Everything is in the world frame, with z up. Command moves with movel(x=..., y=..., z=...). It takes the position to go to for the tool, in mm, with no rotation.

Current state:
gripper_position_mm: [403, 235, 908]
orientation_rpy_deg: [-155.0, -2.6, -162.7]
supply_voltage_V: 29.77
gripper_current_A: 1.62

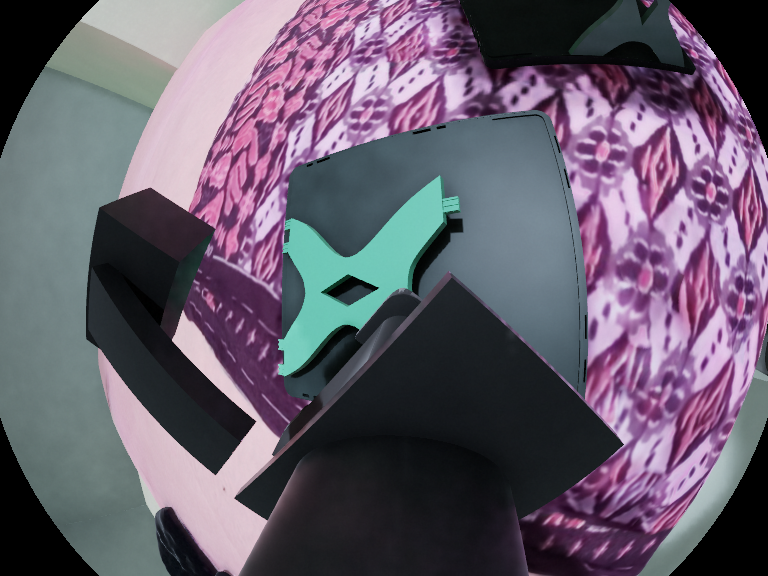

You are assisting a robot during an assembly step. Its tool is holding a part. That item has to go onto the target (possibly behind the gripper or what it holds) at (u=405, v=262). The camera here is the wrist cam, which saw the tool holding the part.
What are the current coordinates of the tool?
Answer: [403, 235, 908]
